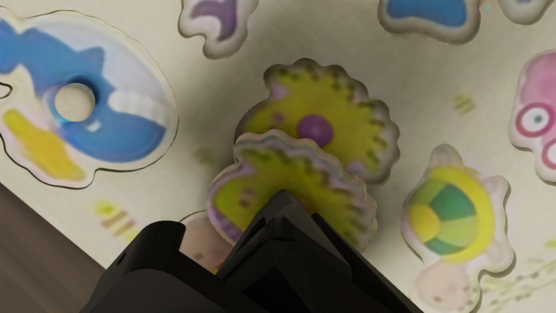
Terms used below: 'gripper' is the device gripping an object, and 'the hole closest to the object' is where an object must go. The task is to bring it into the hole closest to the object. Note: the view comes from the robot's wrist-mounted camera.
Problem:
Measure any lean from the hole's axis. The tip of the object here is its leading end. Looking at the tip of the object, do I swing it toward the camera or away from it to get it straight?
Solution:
Away
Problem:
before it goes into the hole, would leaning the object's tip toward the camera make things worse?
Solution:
yes
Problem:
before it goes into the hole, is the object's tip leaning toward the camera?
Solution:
yes
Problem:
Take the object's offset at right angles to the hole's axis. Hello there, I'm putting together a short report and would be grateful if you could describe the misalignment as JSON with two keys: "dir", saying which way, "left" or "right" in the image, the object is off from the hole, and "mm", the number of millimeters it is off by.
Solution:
{"dir": "left", "mm": 7.9}
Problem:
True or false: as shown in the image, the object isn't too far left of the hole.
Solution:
False
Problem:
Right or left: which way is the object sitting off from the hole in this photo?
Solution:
left
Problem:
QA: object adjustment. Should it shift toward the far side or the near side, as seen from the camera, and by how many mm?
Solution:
Near side, 15.2 mm
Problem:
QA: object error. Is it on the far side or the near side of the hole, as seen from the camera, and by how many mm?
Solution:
Far side, 15.2 mm
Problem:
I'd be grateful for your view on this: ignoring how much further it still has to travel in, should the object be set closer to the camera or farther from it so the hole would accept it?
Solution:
closer
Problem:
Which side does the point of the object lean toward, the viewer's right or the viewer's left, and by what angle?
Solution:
The viewer's right, 9°
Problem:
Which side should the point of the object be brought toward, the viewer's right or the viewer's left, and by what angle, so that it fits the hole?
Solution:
The viewer's left, 9°
